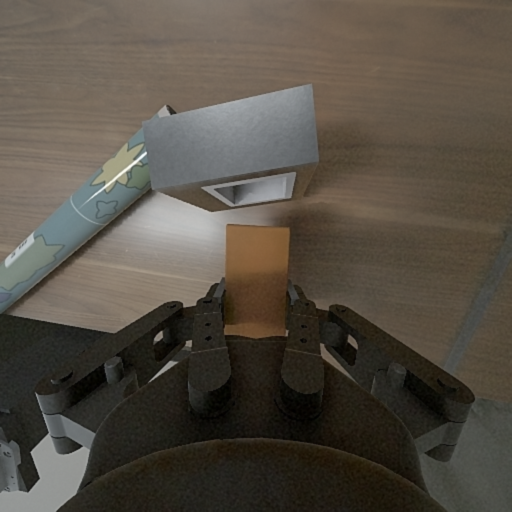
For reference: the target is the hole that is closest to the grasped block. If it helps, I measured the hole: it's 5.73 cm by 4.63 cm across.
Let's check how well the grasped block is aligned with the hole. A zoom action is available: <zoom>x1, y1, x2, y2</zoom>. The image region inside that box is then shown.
<zoom>60, 70, 350, 360</zoom>
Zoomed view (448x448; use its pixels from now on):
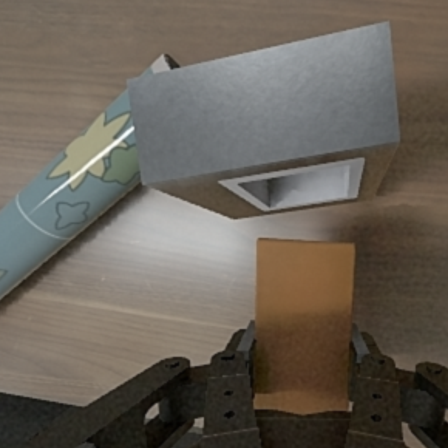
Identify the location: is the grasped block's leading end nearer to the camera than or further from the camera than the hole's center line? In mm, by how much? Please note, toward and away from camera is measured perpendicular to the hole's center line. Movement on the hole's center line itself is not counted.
Can't tell exactly from this view: probably between 2.0 mm nearer and 11.0 mm further. I'd look again from closer, or from another side.
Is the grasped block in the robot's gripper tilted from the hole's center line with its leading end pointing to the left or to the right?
Right
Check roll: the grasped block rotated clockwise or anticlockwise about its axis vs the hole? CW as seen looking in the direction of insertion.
Clockwise
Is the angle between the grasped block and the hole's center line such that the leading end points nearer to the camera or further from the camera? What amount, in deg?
Nearer, 0.7°
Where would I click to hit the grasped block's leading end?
(305, 243)
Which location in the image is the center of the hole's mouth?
(301, 191)
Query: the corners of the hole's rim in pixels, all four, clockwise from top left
(236, 183), (349, 165), (347, 196), (269, 208)
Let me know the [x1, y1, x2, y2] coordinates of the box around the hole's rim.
[236, 165, 349, 208]
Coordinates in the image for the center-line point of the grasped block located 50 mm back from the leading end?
(299, 341)
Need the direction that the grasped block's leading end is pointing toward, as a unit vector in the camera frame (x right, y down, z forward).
[0.06, -0.99, -0.08]
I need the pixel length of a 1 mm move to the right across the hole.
2.0
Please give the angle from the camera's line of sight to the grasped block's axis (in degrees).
86.6°
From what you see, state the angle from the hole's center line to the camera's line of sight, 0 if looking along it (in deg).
76.4°
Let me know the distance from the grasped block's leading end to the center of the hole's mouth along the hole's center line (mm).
25.7 mm
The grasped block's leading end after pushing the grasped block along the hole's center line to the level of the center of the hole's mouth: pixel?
(299, 191)
